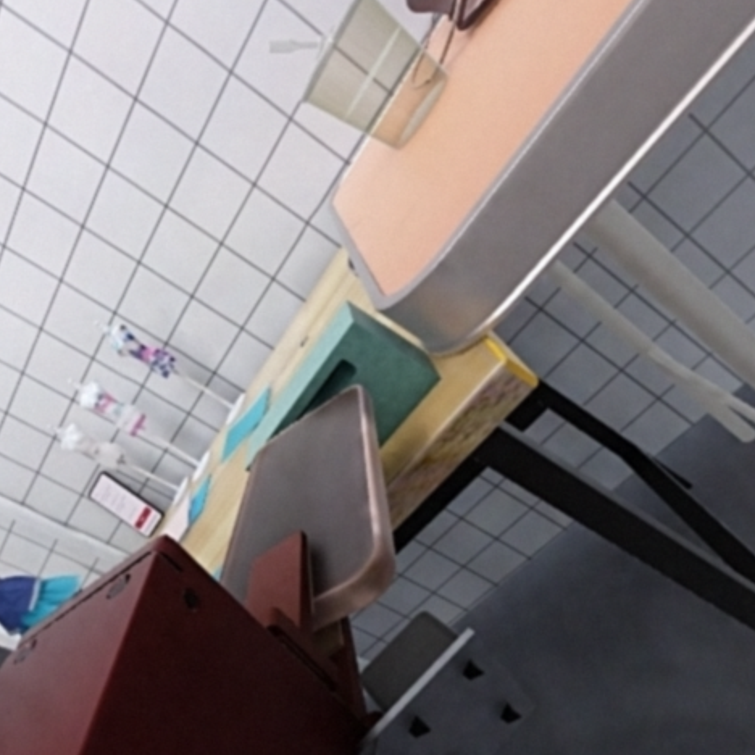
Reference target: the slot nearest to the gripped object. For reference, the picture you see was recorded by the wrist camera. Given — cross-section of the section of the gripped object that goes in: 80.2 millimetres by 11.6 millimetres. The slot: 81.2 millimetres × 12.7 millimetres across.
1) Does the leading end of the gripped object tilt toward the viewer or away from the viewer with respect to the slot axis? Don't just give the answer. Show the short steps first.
Leading end at (310, 421)
50 mm back along its center line: (306, 462)
If it were straight, that would be at (313, 467)
The difference has a component of 5.1 px toward the viewer
At about 1.62 px/mm, that's 5.1 / 1.62 = 3.1 mm
Its rear end leans asin(3.1 / 50) = 4° that way, so its leading end points away from the viewer
=> Away

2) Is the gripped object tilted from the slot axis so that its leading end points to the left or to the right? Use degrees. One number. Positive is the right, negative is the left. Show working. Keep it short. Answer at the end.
Leading end at (310, 421)
50 mm back along its center line: (306, 462)
If it were straight, that would be at (313, 467)
The difference has a component of 6.7 px to the left
At about 1.93 px/mm, that's 6.7 / 1.93 = 3.5 mm
Its rear end leans asin(3.5 / 50) = 4° that way, so its leading end points to the right
=> +4

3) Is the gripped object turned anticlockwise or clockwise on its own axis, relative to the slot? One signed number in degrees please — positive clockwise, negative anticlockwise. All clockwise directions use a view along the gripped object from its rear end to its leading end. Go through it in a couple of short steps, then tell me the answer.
Across its leading end, its midline runs from (268, 449) to (355, 391)
Matched to the slot, that would run from (281, 460) to (342, 379)
So it's rolled about 19° clockwise
=> +19

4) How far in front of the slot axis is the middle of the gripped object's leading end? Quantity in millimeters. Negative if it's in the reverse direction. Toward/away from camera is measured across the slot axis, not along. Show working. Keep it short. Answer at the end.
Leading end at (310, 421), slot at (312, 414)
Gap along the axis ≈ 15.7 mm
Pushed straight in, it lands at (309, 410)
Its miss has a component of 4.6 px toward the viewer
Scale that way ≈ 1.42 px/mm
Offset = 4.6 / 1.42 = 3.2 mm
=> +3.2

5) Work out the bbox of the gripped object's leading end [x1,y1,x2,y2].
[263, 384, 361, 456]

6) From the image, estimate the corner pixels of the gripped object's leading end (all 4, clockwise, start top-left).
(263, 443), (350, 384), (361, 398), (274, 456)

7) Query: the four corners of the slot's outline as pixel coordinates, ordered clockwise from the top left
(342, 357), (359, 368), (285, 464), (269, 455)

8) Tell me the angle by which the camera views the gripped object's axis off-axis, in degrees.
25°

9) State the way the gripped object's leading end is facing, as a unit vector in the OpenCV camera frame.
[0.12, -0.48, 0.87]
